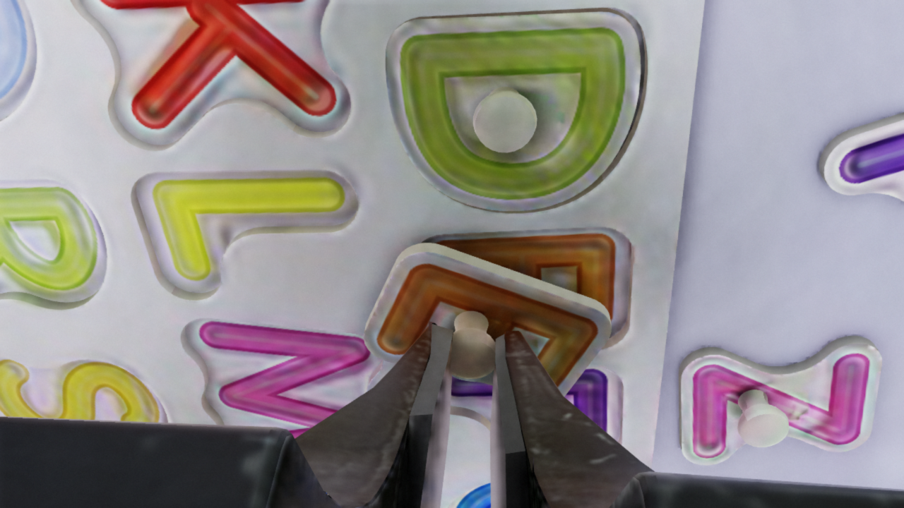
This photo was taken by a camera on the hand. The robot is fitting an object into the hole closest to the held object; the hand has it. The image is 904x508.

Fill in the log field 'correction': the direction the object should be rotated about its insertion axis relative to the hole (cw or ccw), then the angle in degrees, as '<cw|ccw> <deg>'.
ccw 28
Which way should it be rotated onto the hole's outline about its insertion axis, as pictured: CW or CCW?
CCW
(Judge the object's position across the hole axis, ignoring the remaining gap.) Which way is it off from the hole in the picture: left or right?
Left
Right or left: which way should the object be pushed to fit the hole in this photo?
It should be pushed to the right.
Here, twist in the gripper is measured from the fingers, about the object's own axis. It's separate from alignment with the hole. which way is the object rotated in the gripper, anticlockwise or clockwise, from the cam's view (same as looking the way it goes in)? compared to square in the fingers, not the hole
clockwise
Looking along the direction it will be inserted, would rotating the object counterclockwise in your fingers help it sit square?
Yes
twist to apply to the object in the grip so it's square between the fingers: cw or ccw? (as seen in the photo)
ccw
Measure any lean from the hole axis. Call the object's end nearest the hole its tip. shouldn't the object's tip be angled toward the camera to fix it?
no
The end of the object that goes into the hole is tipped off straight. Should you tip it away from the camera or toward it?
away
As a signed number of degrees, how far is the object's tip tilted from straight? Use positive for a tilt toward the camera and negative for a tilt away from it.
+6°
